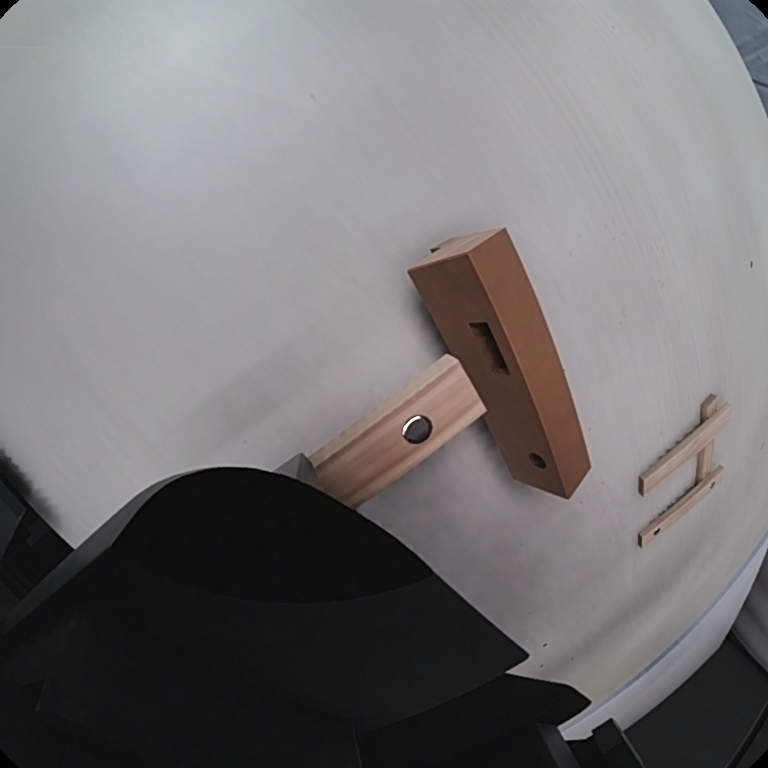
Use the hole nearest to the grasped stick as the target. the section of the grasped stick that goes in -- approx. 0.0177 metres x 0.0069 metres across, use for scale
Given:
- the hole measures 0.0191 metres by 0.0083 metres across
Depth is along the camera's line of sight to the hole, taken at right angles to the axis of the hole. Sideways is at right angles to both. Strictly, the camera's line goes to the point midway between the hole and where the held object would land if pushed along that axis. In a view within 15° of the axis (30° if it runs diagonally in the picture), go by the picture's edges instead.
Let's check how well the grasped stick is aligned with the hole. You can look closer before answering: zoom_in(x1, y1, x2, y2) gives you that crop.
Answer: zoom_in(250, 260, 570, 580)
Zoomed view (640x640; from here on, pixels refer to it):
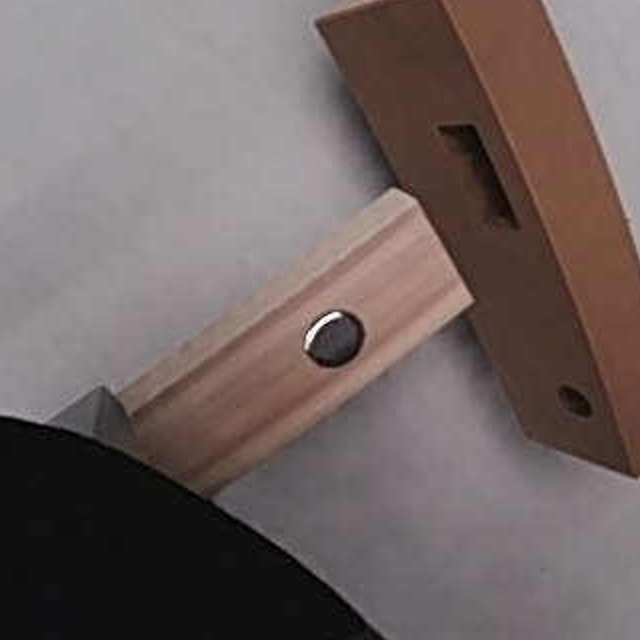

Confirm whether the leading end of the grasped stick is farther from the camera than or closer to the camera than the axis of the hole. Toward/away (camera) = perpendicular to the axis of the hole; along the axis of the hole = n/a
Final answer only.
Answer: Closer

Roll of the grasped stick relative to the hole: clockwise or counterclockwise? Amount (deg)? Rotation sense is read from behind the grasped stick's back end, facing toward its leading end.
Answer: Clockwise, 2 degrees

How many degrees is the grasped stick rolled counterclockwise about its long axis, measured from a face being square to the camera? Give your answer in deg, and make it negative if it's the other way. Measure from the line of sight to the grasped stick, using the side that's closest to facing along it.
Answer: -31

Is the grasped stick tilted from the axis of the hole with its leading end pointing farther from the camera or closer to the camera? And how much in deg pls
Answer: Closer, 16 degrees
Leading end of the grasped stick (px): (435, 244)
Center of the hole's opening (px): (479, 178)
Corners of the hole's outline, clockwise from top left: (436, 126), (474, 124), (521, 229), (484, 225)
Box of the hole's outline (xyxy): [436, 124, 521, 229]
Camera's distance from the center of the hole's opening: 11.5 cm
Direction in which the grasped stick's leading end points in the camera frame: [0.80, -0.60, 0.04]
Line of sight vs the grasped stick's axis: 77 degrees
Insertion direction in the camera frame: [0.73, -0.60, 0.33]

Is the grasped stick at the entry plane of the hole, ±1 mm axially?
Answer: No
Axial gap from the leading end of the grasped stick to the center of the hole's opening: 19.3 mm
